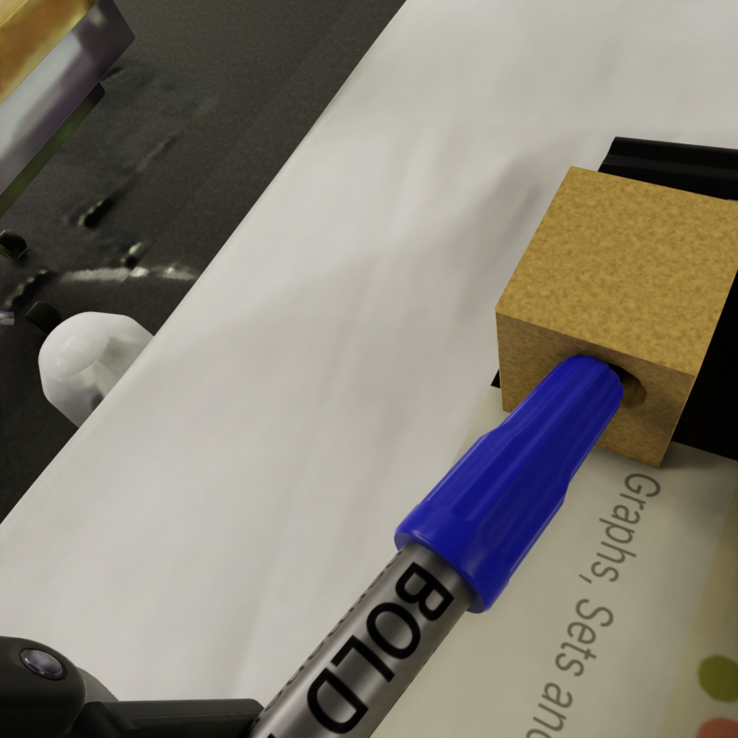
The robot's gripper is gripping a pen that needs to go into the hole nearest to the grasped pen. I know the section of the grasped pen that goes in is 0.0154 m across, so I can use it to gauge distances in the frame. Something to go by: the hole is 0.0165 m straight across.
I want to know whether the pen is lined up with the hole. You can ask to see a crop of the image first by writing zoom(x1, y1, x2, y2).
zoom(378, 250, 738, 610)
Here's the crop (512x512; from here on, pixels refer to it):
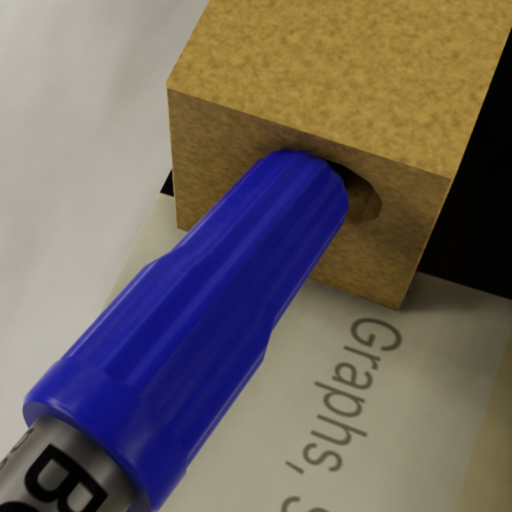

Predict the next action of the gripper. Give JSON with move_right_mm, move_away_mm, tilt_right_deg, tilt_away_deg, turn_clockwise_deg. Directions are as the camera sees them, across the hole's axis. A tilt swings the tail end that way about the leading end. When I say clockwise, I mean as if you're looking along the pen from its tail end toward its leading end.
{"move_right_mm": 2.0, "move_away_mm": 3.5, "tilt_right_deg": 11, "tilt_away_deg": 9, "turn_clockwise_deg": 0}

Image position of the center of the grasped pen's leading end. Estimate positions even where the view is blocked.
(307, 182)

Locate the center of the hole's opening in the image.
(320, 189)

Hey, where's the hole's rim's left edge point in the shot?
(262, 166)

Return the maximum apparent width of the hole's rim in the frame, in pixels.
126 px

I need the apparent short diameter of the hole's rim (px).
58 px

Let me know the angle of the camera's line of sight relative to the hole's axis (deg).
61 degrees

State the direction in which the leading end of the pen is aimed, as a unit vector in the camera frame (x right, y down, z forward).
[0.65, -0.63, 0.43]

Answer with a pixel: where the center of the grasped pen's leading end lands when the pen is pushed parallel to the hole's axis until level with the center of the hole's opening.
(311, 172)
